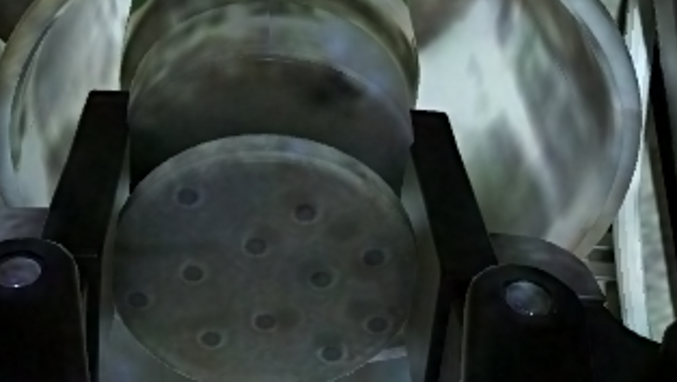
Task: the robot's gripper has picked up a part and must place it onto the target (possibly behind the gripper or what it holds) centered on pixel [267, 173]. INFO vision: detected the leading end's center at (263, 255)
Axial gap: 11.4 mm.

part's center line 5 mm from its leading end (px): (263, 284)
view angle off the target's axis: 46°
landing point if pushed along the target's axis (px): (265, 188)

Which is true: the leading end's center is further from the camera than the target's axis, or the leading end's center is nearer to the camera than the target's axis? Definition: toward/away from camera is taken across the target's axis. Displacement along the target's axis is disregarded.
further

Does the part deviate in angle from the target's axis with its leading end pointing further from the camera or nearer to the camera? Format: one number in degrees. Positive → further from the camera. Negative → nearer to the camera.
7

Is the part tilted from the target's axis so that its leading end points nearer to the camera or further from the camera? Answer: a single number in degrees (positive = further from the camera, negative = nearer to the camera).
7
